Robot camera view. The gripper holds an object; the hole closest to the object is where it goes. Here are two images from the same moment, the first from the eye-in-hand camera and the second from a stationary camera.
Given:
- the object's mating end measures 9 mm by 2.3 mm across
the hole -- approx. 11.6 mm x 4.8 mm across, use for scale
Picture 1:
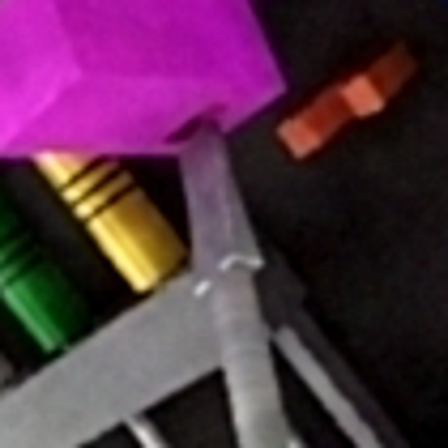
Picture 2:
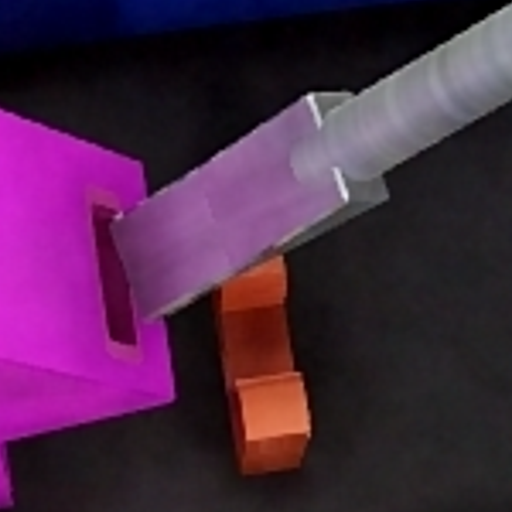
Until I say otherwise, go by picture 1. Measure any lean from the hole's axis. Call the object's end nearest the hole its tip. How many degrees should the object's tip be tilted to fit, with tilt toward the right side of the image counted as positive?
-7°

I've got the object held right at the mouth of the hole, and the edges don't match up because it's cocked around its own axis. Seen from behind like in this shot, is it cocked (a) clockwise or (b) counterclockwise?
b

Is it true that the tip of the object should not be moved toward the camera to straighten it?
No

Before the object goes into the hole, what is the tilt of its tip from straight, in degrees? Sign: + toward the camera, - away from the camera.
-20°
